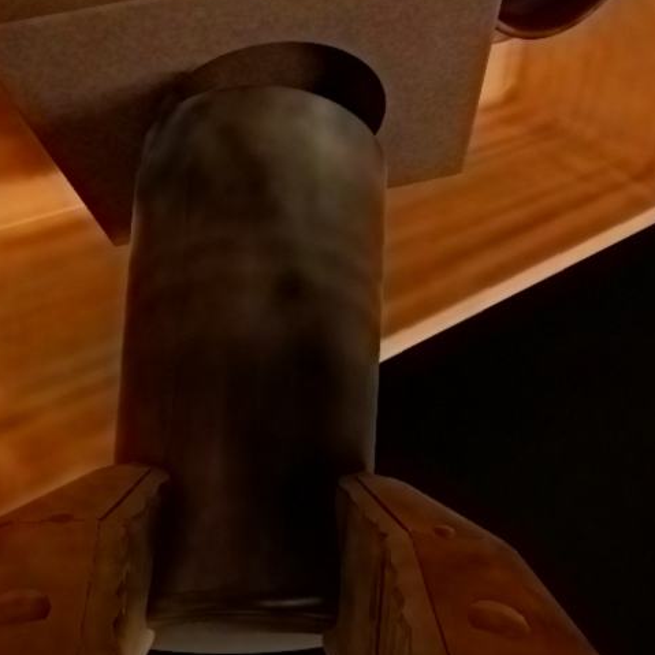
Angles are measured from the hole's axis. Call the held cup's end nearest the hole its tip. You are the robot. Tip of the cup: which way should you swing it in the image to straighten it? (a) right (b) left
b
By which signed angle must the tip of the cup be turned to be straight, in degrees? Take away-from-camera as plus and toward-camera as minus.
-9°
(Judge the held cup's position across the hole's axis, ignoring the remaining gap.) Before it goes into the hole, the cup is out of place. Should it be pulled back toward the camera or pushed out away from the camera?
Pushed out
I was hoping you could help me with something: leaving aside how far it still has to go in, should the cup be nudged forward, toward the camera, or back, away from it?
back
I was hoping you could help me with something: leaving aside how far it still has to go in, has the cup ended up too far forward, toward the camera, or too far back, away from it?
forward
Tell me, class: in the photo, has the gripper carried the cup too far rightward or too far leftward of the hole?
It has carried it too far leftward.
